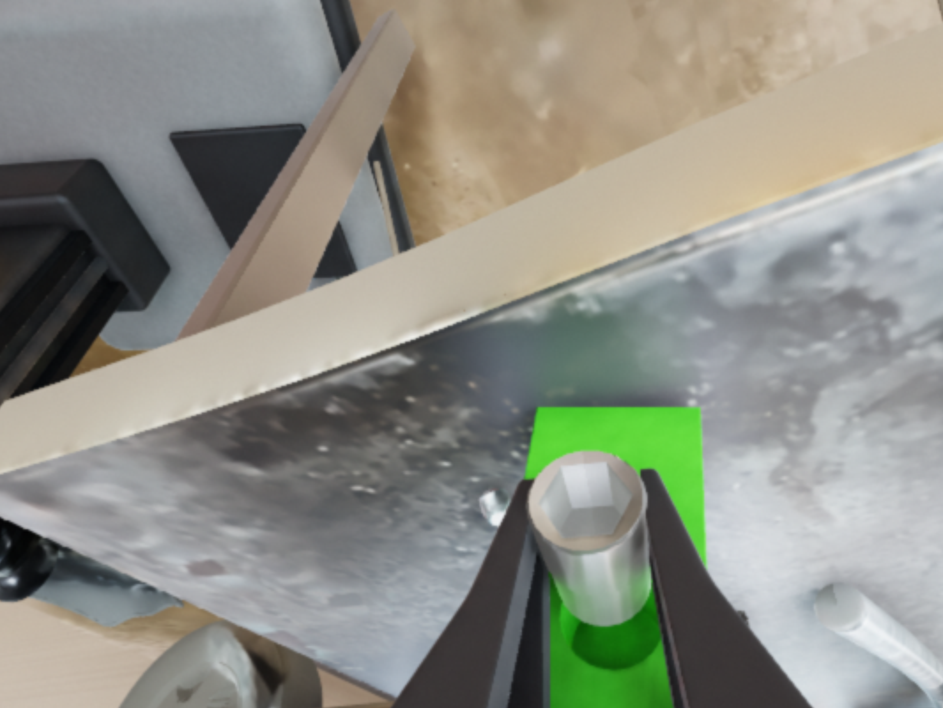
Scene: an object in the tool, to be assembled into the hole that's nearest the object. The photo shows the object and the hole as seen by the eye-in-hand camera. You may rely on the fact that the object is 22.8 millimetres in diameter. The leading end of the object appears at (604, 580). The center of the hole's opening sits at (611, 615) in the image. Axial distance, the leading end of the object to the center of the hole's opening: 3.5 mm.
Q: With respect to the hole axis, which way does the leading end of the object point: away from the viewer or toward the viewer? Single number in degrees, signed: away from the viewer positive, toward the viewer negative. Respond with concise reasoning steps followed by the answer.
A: If it were straight, the object would be seen about 24° from end-on
It's seen about 24° from end-on
Its tail end leans 24 - 24 = 0°
So: 0

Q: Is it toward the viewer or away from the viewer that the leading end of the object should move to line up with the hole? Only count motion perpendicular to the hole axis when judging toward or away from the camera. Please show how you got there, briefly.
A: Leading end at (604, 580), hole at (611, 615)
Gap along the axis ≈ 3.5 mm
Pushed straight in, it lands at (605, 586)
Its miss has a component of 29.4 px away from the viewer
Scale that way ≈ 4.14 px/mm
Offset = 29.4 / 4.14 = 7.1 mm
So: Toward
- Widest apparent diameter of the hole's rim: 106 px
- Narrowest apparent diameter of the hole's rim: 103 px
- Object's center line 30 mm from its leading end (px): (589, 518)
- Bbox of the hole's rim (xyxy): [559, 566, 664, 670]
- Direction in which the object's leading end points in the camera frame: [0.18, 0.63, 0.76]
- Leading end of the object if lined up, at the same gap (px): (610, 609)
